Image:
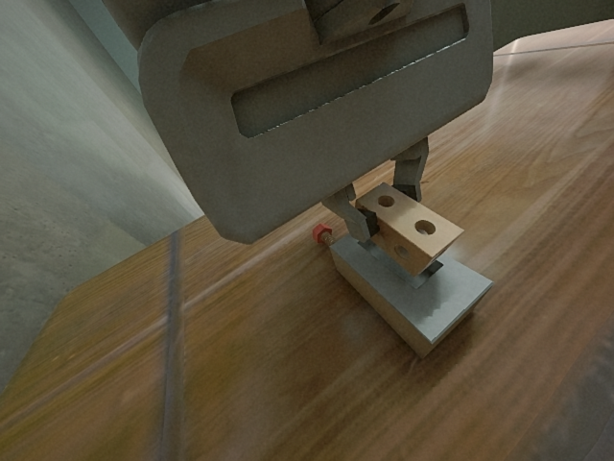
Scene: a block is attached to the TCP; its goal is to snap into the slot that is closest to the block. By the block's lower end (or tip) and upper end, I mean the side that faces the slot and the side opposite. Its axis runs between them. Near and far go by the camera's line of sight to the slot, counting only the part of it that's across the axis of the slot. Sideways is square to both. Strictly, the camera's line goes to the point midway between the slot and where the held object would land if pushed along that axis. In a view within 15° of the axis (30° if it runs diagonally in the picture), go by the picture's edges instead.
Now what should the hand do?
Tilt the block's upper end 11.0 degrees left and 6.7 degrees away from the camera, pivoting on its lower end. Move the block 2 mm right and 1 mm towards the camera. Then guide it straight in.
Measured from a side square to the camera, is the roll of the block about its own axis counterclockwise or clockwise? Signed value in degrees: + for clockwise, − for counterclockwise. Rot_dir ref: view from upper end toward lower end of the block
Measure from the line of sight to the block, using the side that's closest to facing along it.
23.2
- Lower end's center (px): (393, 237)
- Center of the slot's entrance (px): (395, 252)
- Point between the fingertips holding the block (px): (386, 221)
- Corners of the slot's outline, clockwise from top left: (356, 242), (379, 225), (444, 264), (416, 289)
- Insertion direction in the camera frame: [0.29, 0.68, 0.67]
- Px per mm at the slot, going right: 1.3
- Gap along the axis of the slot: 18 mm
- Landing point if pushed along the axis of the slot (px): (392, 251)
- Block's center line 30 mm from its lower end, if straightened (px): (394, 209)
